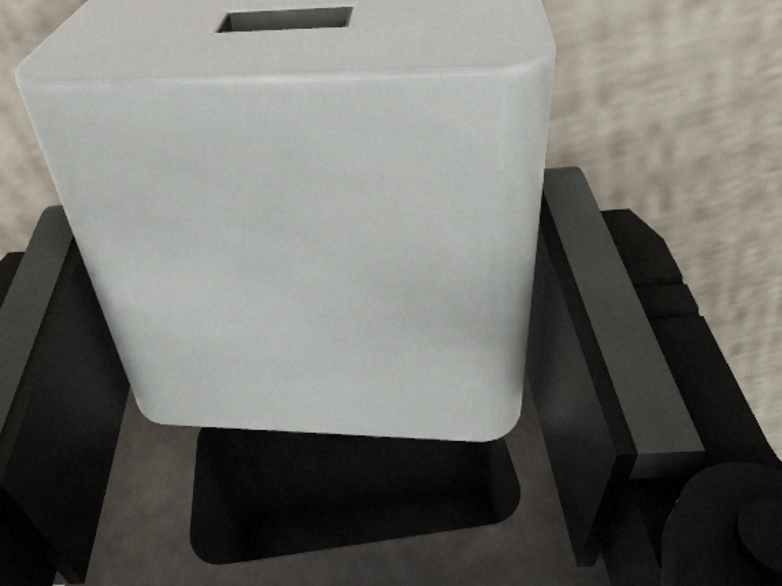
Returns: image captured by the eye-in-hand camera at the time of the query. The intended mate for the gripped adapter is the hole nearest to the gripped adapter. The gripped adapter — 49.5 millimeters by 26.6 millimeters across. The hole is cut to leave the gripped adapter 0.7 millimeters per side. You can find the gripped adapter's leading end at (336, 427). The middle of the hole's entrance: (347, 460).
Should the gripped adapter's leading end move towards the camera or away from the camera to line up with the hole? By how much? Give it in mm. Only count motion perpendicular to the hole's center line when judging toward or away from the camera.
away, 1.9 mm
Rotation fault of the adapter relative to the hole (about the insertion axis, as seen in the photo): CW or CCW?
CW
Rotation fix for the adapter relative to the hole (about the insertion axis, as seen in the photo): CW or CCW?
CCW
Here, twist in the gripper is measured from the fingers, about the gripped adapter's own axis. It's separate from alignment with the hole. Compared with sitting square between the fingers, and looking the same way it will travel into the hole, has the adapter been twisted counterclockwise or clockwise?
clockwise
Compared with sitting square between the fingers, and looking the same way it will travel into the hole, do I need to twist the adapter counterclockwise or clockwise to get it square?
counterclockwise
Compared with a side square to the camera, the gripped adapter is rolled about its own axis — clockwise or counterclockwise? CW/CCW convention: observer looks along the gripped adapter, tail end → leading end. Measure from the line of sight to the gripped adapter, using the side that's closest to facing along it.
clockwise
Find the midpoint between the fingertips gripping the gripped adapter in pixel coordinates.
(313, 260)
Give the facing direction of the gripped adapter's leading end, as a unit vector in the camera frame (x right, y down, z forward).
[0.10, 0.82, 0.57]
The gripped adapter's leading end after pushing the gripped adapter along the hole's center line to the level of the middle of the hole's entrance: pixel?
(346, 471)
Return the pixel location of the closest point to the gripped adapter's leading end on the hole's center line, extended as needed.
(337, 416)
